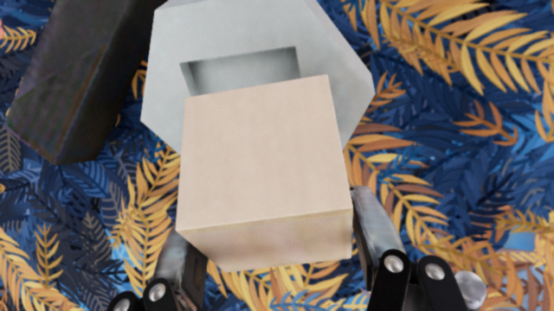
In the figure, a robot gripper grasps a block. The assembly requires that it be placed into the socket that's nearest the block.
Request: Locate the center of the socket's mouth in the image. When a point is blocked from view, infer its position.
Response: [249, 108]
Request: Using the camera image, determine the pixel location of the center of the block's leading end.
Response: [268, 127]
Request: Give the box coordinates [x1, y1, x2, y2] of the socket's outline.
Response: [178, 45, 312, 158]
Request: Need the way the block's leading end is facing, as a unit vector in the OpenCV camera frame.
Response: [-0.07, -0.85, 0.52]
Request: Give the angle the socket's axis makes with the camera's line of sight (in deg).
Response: 31
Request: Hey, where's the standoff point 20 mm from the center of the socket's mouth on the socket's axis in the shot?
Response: [242, 128]
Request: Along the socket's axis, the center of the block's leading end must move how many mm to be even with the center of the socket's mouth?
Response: 25.7 mm
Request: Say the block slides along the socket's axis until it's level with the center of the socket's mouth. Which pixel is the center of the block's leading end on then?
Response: [275, 101]
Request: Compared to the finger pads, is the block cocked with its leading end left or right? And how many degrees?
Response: 0 deg
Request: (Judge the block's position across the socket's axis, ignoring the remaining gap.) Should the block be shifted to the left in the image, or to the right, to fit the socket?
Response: It should be shifted to the left.
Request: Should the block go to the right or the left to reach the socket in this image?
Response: The left
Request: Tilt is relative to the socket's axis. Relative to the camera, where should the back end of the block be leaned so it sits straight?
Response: Toward the camera
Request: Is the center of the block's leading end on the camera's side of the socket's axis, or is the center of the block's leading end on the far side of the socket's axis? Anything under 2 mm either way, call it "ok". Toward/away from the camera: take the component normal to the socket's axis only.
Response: Camera's side
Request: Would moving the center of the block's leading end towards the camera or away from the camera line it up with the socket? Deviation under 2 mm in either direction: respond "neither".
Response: Away
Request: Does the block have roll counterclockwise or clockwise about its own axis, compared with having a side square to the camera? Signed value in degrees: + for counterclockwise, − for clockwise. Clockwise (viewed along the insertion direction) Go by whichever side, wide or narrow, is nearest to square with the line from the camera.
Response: 8
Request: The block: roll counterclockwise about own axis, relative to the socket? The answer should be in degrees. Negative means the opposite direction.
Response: -2
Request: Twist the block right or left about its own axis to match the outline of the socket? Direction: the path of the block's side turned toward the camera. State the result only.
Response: Left
